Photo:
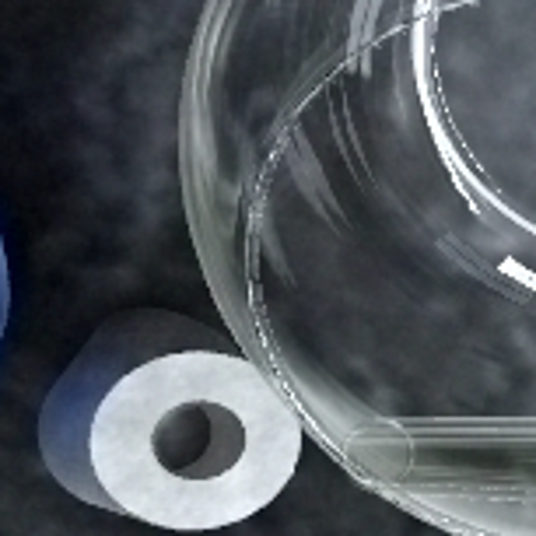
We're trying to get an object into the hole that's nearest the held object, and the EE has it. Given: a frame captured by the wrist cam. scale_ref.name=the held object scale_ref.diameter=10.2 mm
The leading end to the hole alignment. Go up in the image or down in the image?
Down
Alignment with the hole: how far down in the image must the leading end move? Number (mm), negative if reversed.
3
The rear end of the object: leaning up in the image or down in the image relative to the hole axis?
Up
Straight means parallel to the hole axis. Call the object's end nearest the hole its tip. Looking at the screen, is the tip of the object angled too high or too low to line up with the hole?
Too low
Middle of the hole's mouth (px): (199,440)
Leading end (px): (377,455)
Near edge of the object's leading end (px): (338,447)
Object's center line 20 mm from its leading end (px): (439,457)
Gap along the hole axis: 74 mm
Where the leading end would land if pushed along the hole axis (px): (202,422)
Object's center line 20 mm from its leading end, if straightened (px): (437,466)
